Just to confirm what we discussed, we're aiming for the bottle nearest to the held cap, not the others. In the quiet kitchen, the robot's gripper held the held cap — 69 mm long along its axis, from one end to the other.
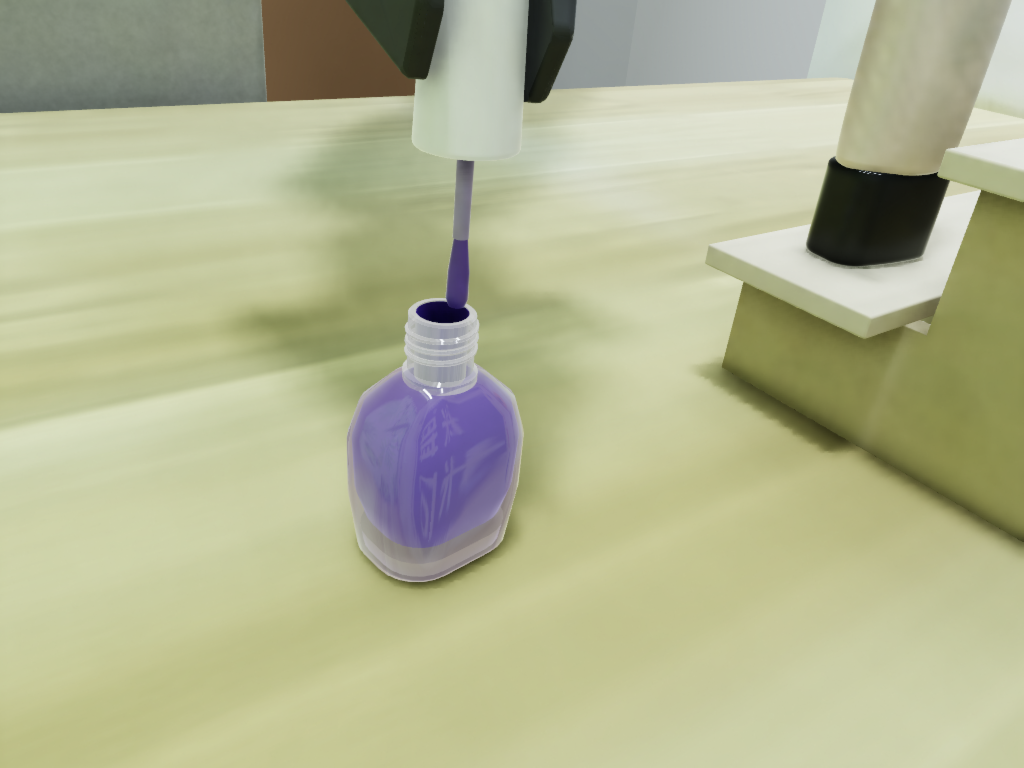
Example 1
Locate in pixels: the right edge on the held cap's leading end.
[467, 306]
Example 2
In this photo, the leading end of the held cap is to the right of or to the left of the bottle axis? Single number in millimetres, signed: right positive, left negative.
2
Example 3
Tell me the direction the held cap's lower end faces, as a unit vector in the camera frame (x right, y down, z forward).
[-0.09, 0.87, 0.49]
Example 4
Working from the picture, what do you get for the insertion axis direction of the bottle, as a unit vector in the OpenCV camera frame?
[-0.09, 0.86, 0.50]
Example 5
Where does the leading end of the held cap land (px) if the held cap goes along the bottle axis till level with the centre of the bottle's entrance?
[456, 308]
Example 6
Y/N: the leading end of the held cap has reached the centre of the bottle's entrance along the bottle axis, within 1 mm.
Yes
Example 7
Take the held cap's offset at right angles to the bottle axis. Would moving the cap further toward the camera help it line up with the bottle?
Yes
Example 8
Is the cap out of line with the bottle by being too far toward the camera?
No
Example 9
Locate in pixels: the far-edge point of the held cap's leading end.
[456, 301]
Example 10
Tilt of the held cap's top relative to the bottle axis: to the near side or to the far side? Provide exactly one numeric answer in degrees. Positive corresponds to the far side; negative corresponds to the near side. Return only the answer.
0.5
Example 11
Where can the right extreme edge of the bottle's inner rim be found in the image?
[469, 313]
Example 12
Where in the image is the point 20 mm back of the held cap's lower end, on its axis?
[463, 193]
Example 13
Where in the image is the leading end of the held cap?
[456, 305]
